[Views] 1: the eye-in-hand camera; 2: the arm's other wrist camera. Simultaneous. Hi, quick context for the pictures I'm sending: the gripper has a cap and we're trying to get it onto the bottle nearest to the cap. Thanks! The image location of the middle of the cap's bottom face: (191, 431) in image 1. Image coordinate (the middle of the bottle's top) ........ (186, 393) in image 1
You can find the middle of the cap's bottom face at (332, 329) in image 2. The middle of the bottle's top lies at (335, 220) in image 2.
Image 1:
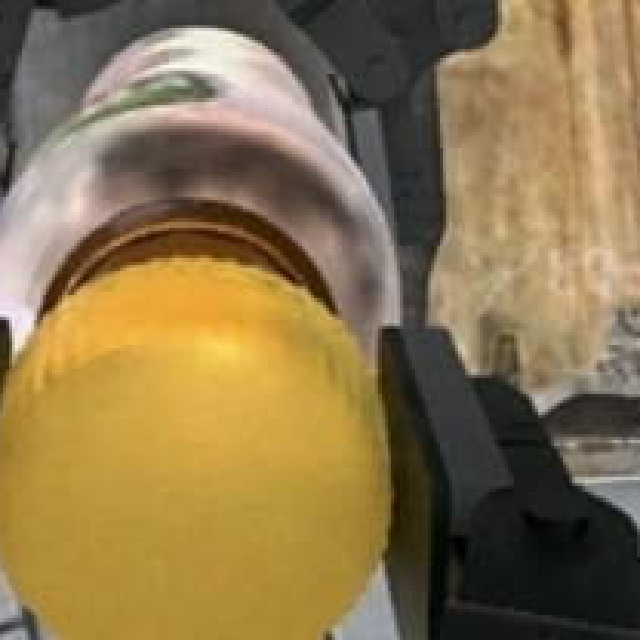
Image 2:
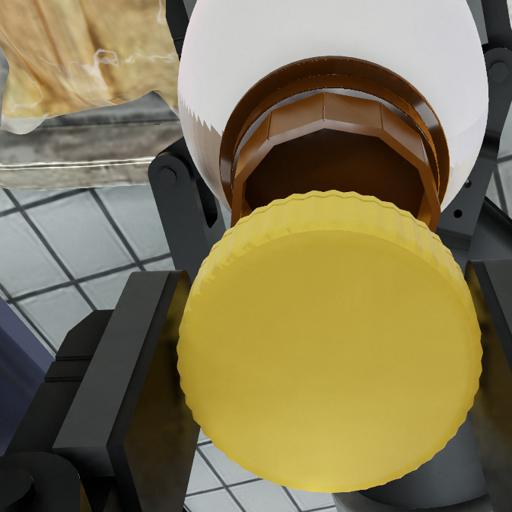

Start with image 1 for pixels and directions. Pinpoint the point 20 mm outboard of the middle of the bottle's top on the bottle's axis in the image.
(184, 451)

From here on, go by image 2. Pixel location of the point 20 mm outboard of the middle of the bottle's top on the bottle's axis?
(336, 296)

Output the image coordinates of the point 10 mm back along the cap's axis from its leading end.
(331, 361)

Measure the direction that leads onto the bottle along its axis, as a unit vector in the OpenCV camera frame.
[-0.05, -0.68, 0.73]

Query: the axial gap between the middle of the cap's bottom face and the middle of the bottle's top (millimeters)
23.4 mm

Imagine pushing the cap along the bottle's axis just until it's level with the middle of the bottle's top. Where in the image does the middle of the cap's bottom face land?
(332, 237)

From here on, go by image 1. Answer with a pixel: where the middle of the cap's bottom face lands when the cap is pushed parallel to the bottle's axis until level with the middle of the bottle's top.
(192, 365)

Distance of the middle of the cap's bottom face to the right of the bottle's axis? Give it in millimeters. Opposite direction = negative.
0.7

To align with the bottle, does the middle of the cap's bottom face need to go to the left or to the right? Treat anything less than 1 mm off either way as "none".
none

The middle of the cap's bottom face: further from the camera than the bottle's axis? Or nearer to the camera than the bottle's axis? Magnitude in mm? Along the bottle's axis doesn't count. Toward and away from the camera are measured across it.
Nearer, 3.2 mm

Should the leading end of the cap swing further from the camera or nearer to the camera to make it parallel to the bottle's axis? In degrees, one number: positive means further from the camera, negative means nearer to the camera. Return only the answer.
16

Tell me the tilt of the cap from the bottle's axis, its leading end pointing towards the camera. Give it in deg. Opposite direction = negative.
16

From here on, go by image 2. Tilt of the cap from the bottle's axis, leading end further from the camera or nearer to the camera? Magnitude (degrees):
Further, 16°

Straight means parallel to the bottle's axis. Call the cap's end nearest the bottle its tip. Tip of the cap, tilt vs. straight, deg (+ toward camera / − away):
-16°
